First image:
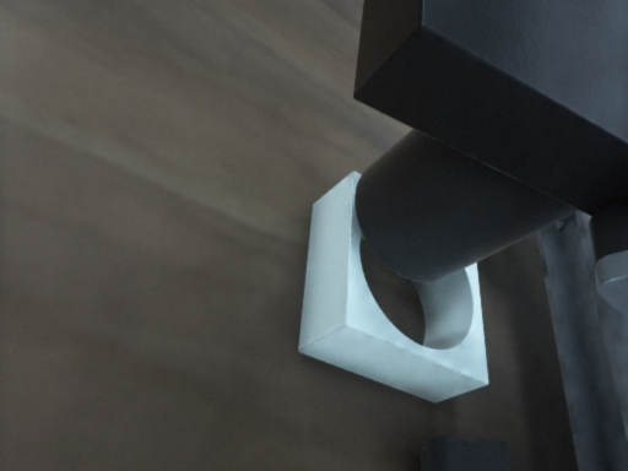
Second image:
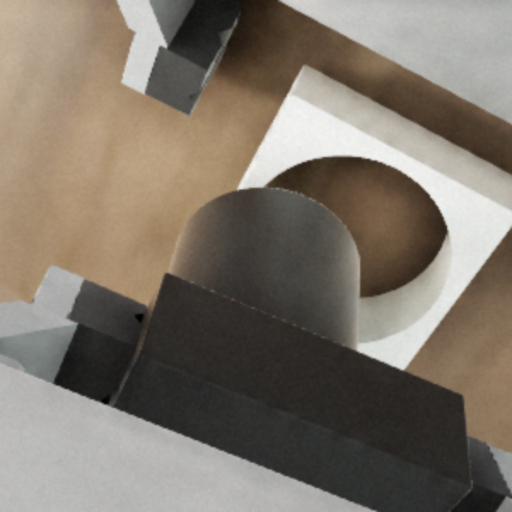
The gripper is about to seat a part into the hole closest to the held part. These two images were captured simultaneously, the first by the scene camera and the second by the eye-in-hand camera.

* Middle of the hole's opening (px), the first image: (420, 274)
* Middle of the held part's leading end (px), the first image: (410, 219)
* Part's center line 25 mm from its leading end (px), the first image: (475, 175)
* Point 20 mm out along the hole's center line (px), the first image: (477, 242)
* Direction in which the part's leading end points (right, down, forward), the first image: [-0.48, 0.38, 0.79]
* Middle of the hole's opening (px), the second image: (342, 255)
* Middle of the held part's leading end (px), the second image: (266, 265)
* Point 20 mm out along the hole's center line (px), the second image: (333, 306)
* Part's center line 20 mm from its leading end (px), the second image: (255, 331)
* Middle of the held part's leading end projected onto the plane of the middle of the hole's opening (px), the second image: (269, 255)
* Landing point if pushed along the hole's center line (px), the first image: (398, 226)

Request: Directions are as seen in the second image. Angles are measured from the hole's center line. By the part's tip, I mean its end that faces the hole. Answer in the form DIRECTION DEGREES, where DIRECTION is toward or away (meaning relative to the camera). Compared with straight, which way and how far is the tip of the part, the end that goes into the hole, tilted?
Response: toward 7.2

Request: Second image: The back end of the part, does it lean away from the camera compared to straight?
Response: Yes

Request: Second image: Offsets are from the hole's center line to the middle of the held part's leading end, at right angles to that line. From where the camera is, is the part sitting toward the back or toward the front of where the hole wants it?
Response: back

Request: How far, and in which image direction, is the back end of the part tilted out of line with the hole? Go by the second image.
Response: 4.7° to the right

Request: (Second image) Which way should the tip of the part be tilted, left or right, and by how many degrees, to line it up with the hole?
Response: Right, 4.7 degrees

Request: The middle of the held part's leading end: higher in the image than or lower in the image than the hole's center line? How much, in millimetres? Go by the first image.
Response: 13.9 mm higher

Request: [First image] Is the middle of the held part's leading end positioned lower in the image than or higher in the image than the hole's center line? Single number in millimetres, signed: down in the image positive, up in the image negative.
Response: -13.9
